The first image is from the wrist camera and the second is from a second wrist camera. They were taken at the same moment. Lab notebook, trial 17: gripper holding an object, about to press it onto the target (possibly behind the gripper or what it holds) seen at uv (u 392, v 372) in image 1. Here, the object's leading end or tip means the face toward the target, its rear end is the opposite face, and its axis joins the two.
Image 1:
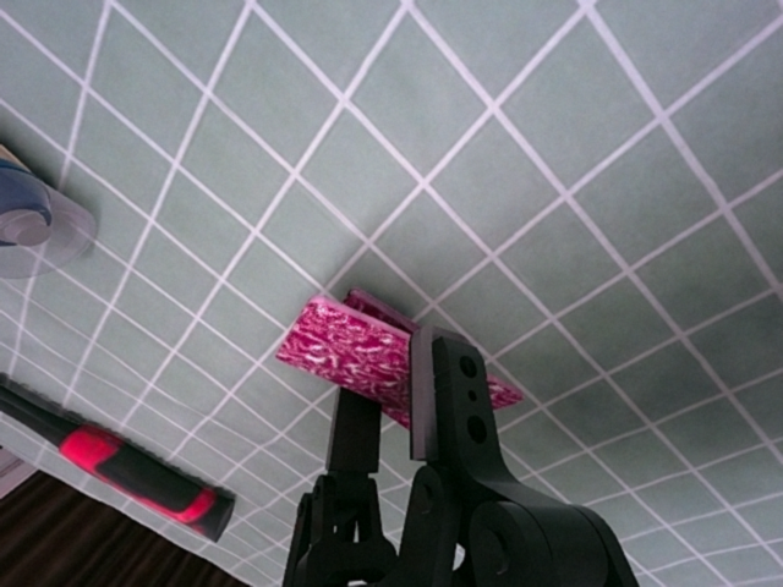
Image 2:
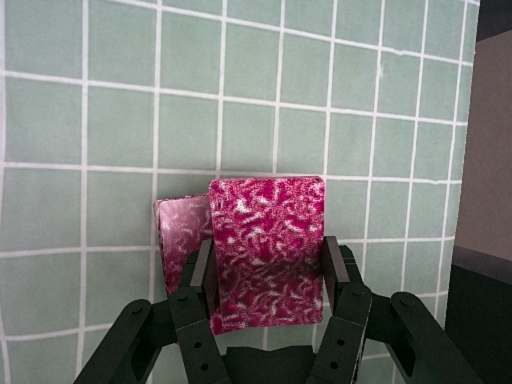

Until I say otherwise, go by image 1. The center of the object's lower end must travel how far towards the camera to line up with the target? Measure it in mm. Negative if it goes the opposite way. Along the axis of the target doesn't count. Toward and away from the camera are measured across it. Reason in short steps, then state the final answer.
Image 1: leading end at (392, 370), target at (392, 372)
Image 2: leading end at (268, 254), target at (215, 266)
Let g be the gap along the axis, d the offset away from image 1's camera, and s the offset to the right in image 1
s ≈ 0.2 mm
In image 1 it looks -0.7 mm out along the axis: 0.66 g + 0.75 d = -0.7
In image 2 it looks 27.9 mm across the axis (right is positive): -1.0 d + 0.02 s = 27.9
Solving: g = 30.6 mm, d = -27.9 mm
Answer: -27.9
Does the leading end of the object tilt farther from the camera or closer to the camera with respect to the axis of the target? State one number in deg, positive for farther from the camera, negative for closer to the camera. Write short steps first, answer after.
Leading end at (392, 370)
10 mm back along its center line: (388, 394)
If it were straight, that would be at (389, 388)
The difference has a component of 7.7 px farther from the camera
At about 1.93 px/mm, that's 7.7 / 1.93 = 4.0 mm
Its rear end leans asin(4.0 / 10) = 24° that way, so its leading end points closer to the camera
Answer: -24
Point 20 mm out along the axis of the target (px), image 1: (386, 399)
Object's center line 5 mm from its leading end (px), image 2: (268, 258)
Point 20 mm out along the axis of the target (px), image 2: (222, 277)
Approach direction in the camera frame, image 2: [-0.31, -0.09, 0.94]
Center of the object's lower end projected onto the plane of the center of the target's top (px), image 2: (252, 241)
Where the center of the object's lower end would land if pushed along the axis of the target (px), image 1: (400, 331)
